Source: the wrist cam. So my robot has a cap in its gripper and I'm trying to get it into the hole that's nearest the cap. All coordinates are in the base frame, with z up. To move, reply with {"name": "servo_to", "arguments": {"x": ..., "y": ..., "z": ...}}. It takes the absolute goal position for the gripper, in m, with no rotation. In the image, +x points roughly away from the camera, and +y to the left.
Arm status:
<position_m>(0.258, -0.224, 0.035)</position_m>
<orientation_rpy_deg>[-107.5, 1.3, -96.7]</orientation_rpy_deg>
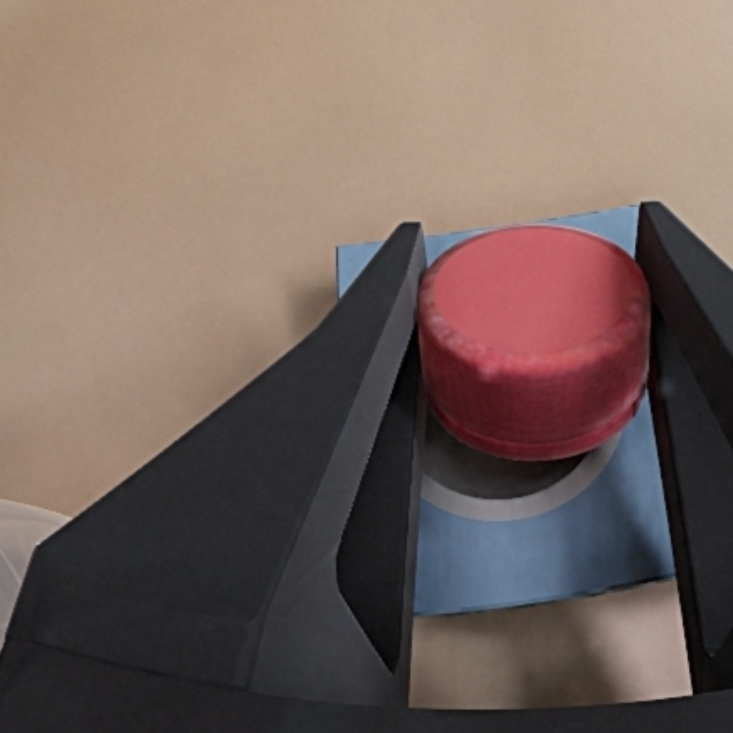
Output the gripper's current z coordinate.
0.035 m
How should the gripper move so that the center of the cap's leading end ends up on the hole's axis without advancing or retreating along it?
{"name": "servo_to", "arguments": {"x": 0.259, "y": -0.218, "z": 0.035}}
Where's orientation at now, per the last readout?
[-107.5, 1.3, -96.7]
